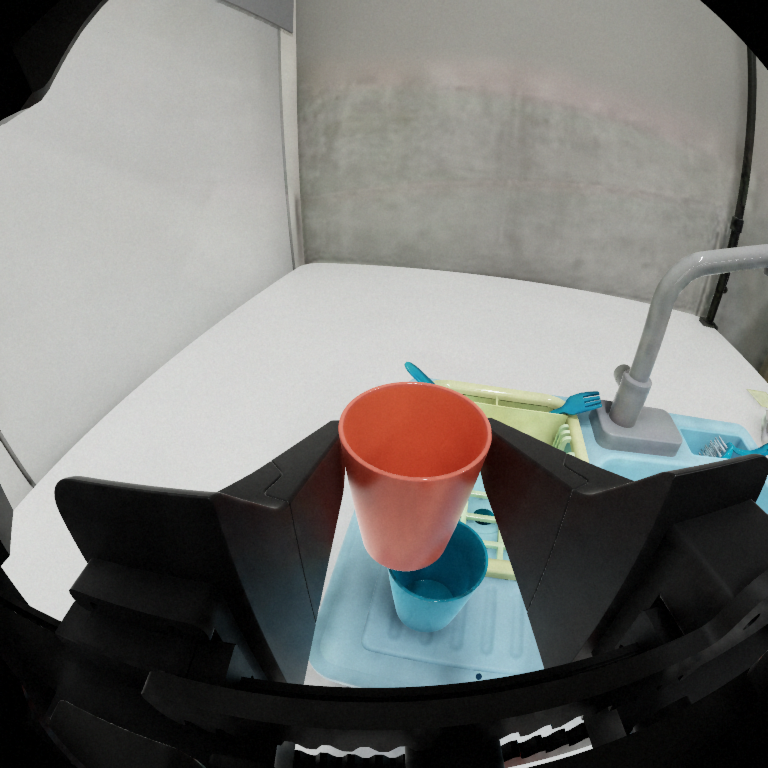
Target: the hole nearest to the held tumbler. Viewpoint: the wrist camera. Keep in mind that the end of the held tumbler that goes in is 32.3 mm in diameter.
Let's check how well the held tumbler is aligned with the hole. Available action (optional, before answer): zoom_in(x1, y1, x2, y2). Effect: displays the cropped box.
zoom_in(290, 380, 610, 700)
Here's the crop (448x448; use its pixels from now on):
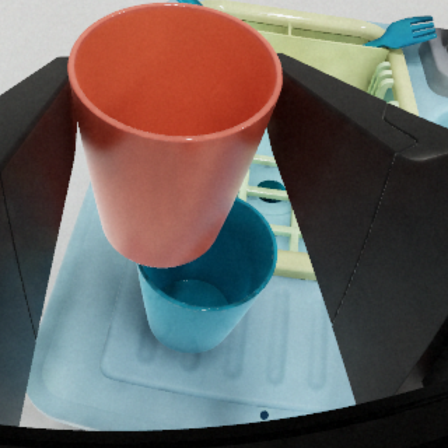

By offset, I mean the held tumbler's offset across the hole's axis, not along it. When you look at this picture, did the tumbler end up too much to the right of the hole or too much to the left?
left

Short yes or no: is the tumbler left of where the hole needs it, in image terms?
Yes
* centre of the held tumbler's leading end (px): (160, 217)
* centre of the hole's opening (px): (207, 246)
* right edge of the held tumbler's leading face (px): (220, 225)
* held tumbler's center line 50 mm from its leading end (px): (175, 72)
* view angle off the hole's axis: 31 degrees
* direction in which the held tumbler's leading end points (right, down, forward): [-0.02, 0.84, 0.55]
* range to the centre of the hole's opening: 15.3 cm
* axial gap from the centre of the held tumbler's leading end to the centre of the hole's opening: 15.9 mm
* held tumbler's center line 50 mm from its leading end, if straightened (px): (170, 74)
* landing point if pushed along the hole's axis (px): (158, 247)
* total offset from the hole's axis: 13.8 mm
